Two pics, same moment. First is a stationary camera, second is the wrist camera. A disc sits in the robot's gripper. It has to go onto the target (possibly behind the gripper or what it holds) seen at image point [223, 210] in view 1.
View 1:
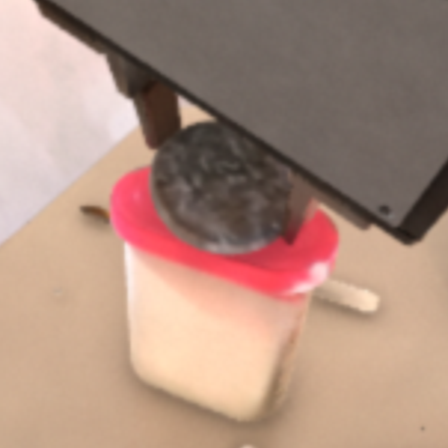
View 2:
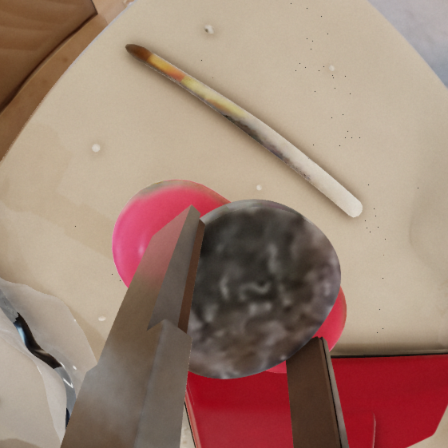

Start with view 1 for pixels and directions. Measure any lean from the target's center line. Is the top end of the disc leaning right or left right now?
Right

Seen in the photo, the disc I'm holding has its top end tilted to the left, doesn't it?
No

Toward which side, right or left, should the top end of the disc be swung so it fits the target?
left

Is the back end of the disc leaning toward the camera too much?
Yes
